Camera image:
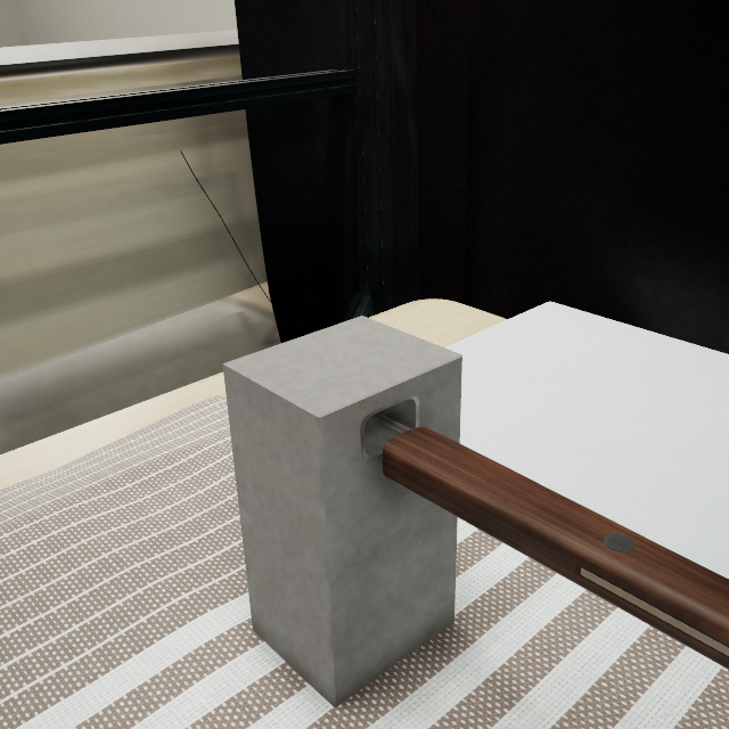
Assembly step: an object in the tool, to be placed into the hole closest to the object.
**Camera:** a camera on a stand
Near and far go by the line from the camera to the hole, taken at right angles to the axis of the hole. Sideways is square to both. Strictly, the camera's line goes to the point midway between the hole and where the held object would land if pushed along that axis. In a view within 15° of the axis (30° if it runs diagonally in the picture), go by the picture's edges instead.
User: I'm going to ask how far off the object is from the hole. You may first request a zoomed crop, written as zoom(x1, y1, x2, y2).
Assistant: zoom(310, 300, 570, 560)
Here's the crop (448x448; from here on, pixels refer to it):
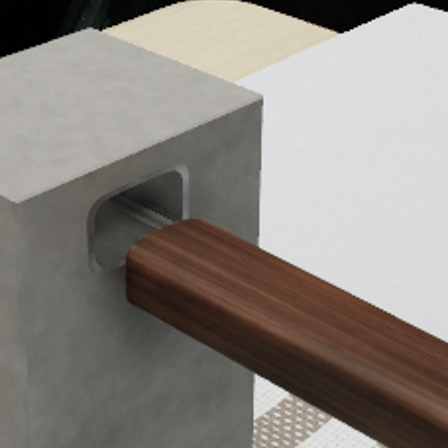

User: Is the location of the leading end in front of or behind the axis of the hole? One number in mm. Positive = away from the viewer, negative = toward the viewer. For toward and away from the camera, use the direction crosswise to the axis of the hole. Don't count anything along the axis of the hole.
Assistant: 3.6

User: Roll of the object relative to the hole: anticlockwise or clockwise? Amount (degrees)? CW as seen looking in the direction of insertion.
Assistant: Clockwise, 1.3°
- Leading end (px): (155, 254)
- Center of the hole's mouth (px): (139, 218)
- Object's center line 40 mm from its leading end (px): (377, 373)
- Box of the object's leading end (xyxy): [117, 214, 191, 296]
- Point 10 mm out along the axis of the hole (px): (188, 243)
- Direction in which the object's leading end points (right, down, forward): [-0.66, -0.30, 0.69]
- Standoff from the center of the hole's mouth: 2.8 mm
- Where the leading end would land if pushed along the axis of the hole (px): (142, 247)
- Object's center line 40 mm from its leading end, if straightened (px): (377, 374)
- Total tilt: 0.2°
